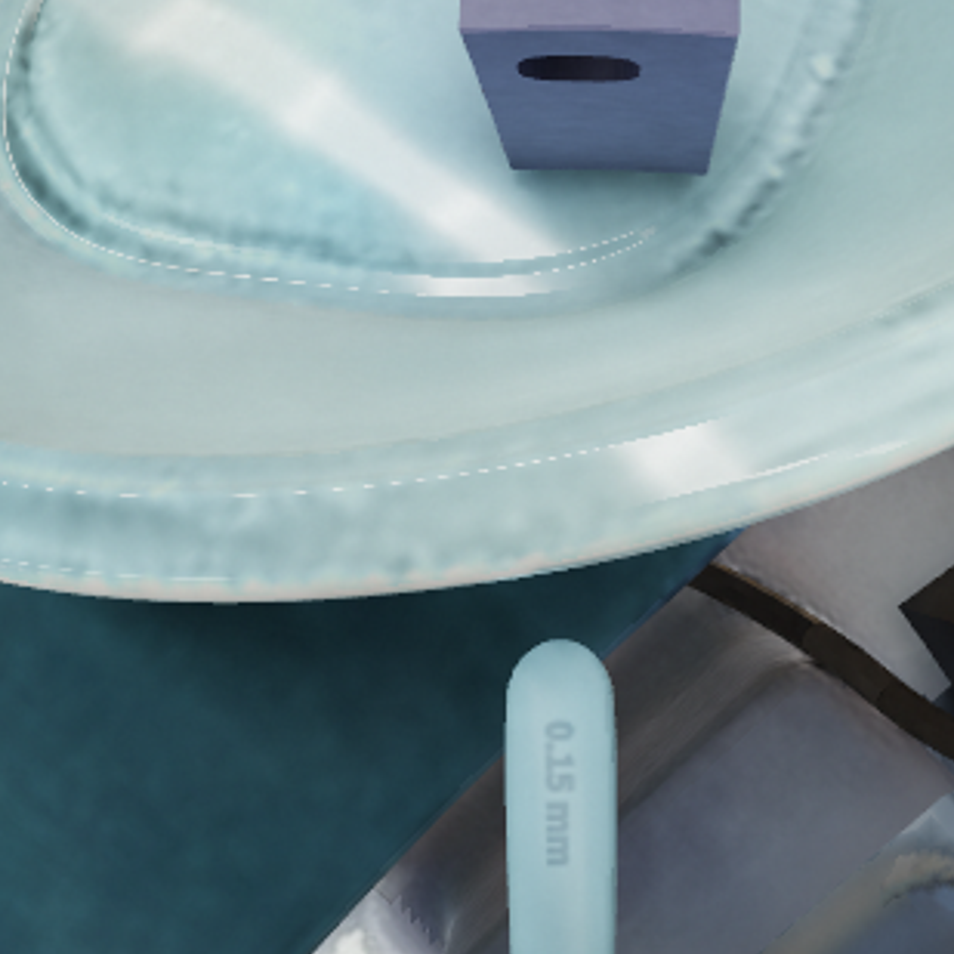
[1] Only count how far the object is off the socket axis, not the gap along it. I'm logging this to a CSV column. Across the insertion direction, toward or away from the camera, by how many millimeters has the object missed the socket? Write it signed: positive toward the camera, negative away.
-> 2.0

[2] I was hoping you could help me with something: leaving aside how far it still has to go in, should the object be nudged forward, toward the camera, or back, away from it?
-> back

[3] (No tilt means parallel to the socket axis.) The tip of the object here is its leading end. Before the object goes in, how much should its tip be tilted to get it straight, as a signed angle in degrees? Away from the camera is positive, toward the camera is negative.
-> -14°

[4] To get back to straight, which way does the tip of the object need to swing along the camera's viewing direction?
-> Toward the camera
